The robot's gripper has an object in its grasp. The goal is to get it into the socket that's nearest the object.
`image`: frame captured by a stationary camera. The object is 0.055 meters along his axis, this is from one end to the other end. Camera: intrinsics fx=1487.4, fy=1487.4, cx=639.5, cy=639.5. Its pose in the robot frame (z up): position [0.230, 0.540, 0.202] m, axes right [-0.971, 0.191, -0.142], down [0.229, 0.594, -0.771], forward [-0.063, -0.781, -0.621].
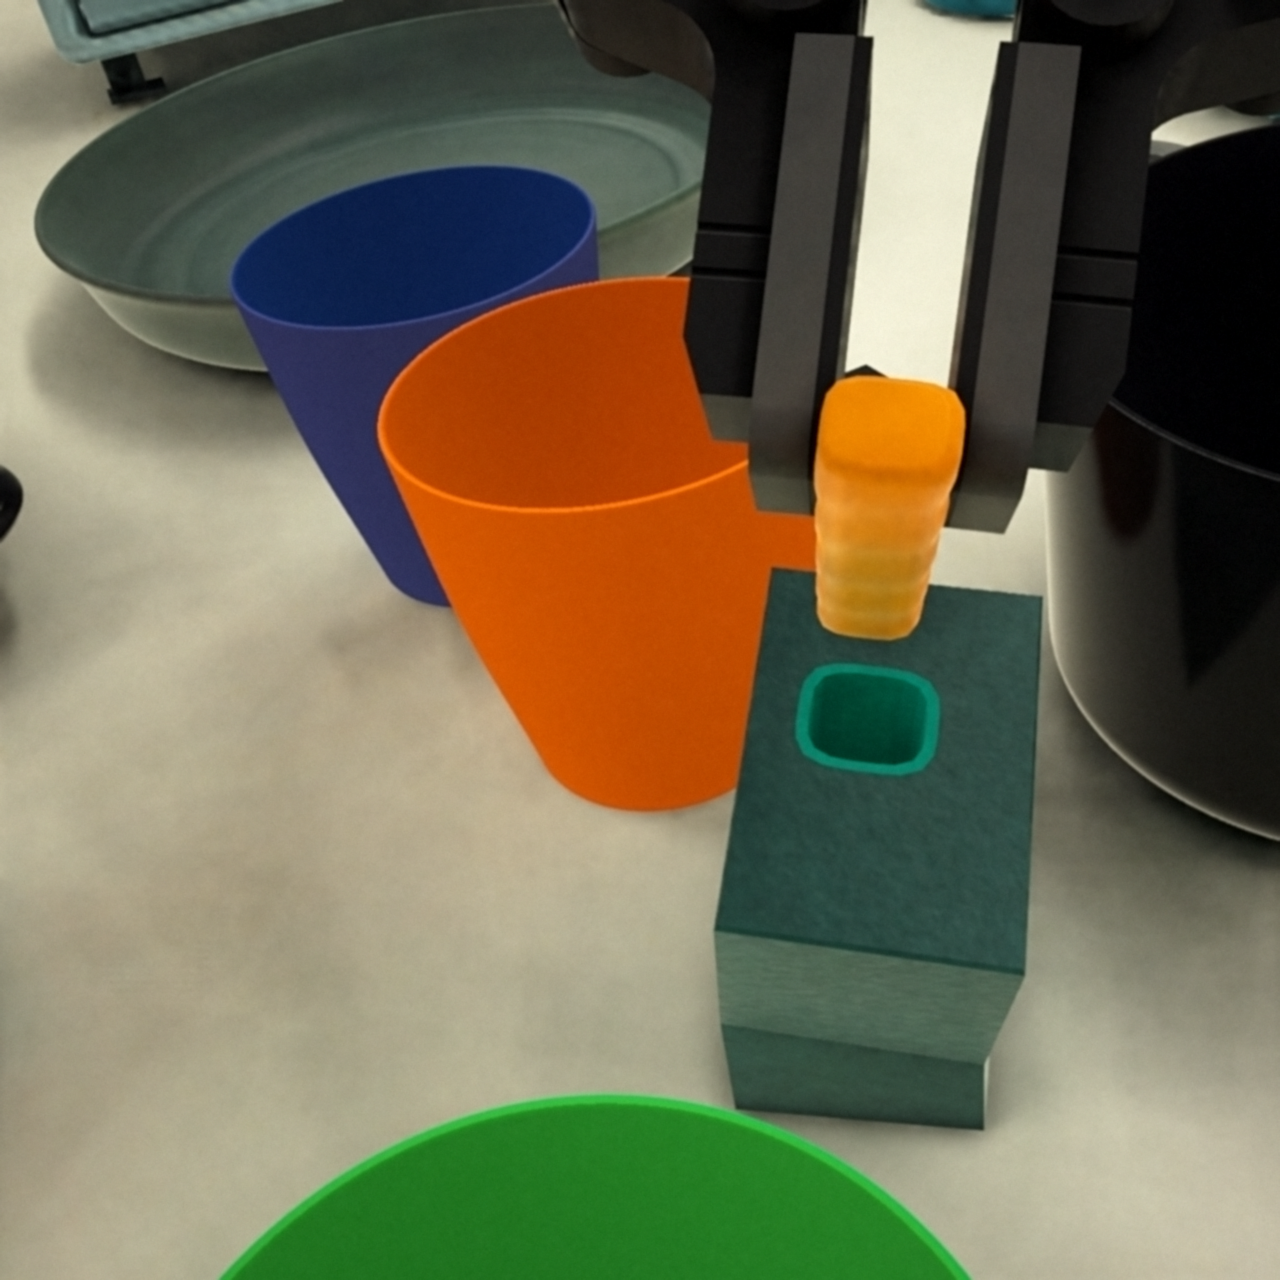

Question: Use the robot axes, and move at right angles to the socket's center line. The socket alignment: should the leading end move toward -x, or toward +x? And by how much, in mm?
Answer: 3.1 mm -x
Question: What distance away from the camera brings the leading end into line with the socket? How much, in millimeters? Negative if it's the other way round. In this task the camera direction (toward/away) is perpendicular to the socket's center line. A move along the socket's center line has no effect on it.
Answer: 4.0
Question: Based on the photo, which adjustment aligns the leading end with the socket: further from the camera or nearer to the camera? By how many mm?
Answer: 4.0 mm further
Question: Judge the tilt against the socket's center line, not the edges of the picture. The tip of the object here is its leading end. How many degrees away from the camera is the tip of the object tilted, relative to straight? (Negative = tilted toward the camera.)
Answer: 19°
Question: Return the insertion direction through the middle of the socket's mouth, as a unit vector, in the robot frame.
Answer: [0.00, -0.34, -0.94]
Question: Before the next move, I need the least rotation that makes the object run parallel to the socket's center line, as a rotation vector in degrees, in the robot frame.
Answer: [17, -7, 2]
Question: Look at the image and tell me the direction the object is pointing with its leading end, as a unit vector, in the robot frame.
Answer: [-0.13, -0.60, -0.79]
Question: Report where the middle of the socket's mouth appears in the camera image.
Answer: (867, 717)
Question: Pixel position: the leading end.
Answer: (868, 601)
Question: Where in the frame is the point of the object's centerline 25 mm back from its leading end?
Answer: (875, 536)
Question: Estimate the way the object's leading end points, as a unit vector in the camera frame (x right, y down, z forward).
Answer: [0.12, 0.23, 0.97]
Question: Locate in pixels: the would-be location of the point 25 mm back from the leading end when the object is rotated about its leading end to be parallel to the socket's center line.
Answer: (883, 463)
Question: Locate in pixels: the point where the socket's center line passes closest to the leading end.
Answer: (886, 574)
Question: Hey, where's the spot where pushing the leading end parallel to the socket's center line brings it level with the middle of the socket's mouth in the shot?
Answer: (851, 742)
